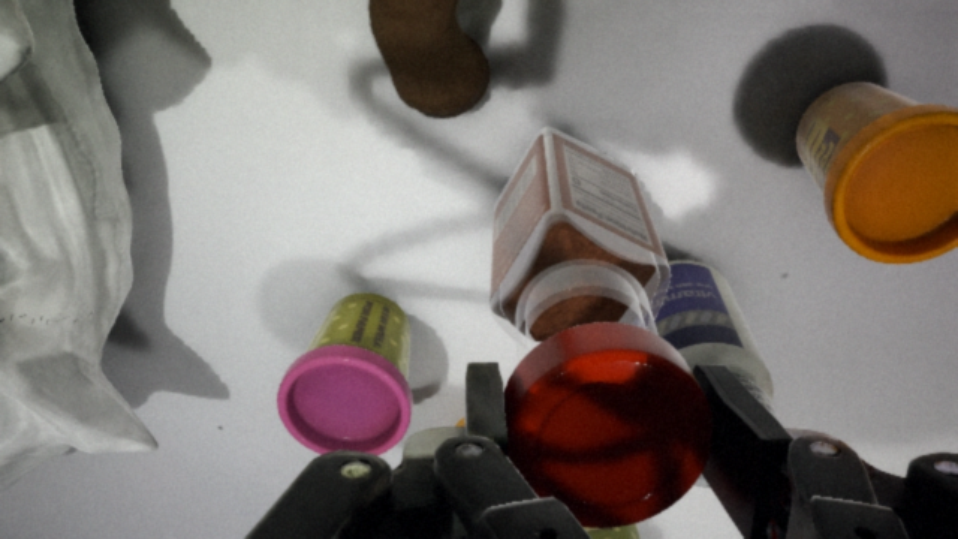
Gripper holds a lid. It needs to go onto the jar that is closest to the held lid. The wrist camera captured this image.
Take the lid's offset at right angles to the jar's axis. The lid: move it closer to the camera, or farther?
Farther
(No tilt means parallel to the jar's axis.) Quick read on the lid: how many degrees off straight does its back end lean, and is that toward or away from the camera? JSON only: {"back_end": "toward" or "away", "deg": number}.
{"back_end": "toward", "deg": 8}
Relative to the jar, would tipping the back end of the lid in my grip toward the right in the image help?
No
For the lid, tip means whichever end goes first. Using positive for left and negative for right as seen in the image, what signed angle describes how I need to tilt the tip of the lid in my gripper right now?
-6°
